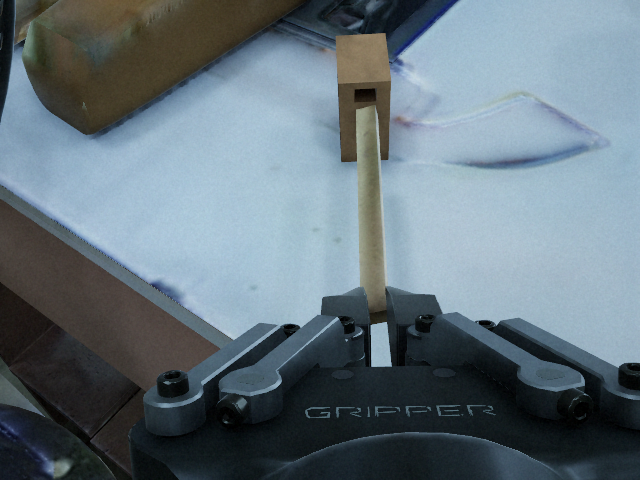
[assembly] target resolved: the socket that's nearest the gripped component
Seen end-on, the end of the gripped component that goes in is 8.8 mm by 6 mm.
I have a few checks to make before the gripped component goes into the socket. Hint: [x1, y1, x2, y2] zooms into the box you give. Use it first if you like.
[320, 70, 420, 170]
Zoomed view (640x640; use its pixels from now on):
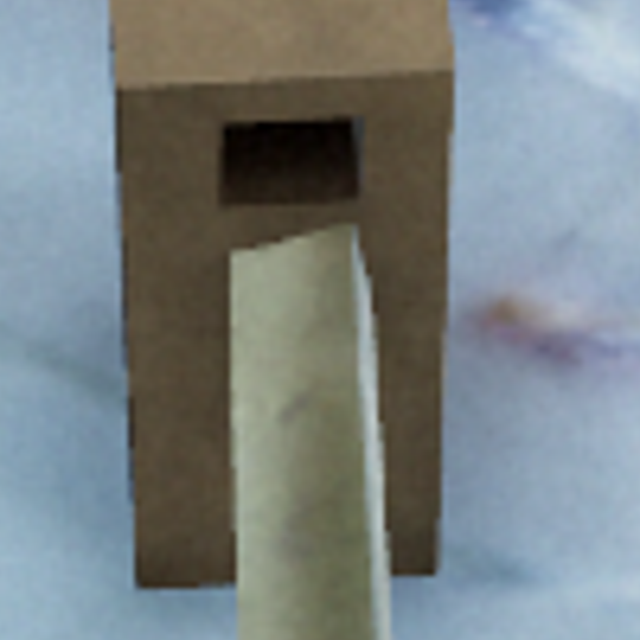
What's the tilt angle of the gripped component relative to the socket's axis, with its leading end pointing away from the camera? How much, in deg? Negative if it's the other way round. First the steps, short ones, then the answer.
Leading end at (300, 273)
30 mm back along its center line: (313, 555)
If it were straight, that would be at (327, 586)
The difference has a component of 31.4 px towards the camera
At about 11.29 px/mm, that's 31.4 / 11.29 = 2.8 mm
Its back end leans asin(2.8 / 30) = 5° that way, so its leading end points away from the camera
So: 5
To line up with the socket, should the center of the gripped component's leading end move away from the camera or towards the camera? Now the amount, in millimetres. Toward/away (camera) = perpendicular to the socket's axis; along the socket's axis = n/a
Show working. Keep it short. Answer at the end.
Leading end at (300, 273), socket at (291, 163)
Gap along the axis ≈ 14.4 mm
Pushed straight in, it lands at (288, 136)
Its miss has a component of 26.4 px towards the camera
Scale that way ≈ 11.26 px/mm
Offset = 26.4 / 11.26 = 2.3 mm
So: Away, 2.3 mm
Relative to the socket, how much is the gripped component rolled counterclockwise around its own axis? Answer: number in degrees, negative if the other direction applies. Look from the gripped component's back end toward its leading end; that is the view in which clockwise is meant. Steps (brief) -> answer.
Across its leading end, its midline runs from (238, 288) to (362, 258)
Matched to the socket, that would run from (236, 275) to (364, 271)
So it's rolled about 15° counterclockwise
So: 15
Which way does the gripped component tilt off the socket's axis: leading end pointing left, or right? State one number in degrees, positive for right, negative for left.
1
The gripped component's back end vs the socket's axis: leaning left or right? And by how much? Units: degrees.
Left, 1 deg
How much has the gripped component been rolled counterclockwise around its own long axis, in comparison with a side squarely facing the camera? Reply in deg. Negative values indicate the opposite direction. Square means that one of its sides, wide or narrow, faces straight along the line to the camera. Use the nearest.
13
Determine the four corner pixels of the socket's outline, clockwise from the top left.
(218, 124), (365, 116), (364, 200), (219, 208)
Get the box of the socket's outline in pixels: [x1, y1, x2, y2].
[218, 116, 365, 208]
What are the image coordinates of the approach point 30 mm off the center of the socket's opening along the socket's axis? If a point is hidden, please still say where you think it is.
(317, 457)
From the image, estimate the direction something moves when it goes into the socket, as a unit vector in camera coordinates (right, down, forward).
[-0.02, -0.78, 0.63]
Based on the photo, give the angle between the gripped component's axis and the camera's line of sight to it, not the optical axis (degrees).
36 deg
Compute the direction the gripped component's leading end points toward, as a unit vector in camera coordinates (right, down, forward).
[0.02, -0.72, 0.69]
